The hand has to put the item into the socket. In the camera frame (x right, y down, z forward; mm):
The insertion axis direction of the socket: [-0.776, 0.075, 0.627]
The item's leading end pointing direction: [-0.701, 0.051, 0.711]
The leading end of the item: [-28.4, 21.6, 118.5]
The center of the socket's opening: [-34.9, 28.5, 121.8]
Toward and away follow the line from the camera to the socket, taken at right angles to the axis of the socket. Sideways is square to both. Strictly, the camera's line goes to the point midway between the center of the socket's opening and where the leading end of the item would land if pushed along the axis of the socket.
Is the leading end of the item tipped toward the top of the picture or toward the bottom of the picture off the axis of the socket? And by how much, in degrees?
2.8 degrees up
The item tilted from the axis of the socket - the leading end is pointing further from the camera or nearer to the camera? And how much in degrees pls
6.0 degrees further
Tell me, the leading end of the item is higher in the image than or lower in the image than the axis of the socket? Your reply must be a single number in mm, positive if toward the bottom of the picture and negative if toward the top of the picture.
-6.5
